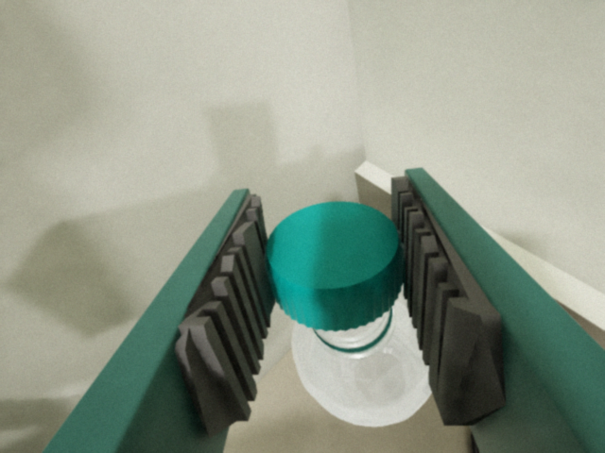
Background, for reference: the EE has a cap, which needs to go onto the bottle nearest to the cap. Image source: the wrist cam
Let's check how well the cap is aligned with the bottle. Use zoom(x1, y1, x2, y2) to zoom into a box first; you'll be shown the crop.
zoom(230, 210, 470, 450)
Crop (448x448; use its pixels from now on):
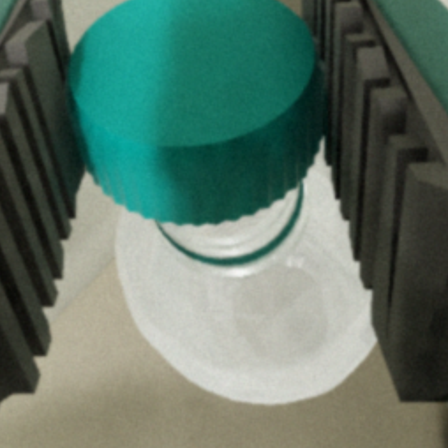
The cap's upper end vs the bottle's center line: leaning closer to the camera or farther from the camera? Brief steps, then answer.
Leading end at (197, 119)
10 mm back along its center line: (189, 64)
If it were straight, that would be at (183, 88)
The difference has a component of 22.8 px farther from the camera
At about 7.39 px/mm, that's 22.8 / 7.39 = 3.1 mm
Its upper end leans asin(3.1 / 10) = 18° that way, so its leading end points closer to the camera
Final answer: Farther
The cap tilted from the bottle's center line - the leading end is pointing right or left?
Left
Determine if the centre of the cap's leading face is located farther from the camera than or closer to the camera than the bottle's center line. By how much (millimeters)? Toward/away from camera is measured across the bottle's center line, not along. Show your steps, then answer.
Leading end at (197, 119), bottle at (214, 164)
Gap along the axis ≈ 27.9 mm
Pushed straight on, it lands at (223, 179)
Its miss has a component of 16.8 px closer to the camera
Scale that way ≈ 5.65 px/mm
Offset = 16.8 / 5.65 = 3.0 mm
Final answer: Closer, 3.0 mm
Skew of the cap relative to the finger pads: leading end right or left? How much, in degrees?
0°
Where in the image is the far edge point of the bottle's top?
(184, 98)
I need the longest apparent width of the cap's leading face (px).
244 px
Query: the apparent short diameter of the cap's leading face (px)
183 px
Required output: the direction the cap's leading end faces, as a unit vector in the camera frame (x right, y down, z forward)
[0.16, 0.78, 0.61]
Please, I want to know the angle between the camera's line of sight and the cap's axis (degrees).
43°
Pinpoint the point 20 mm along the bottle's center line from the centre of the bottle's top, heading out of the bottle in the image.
(195, 123)
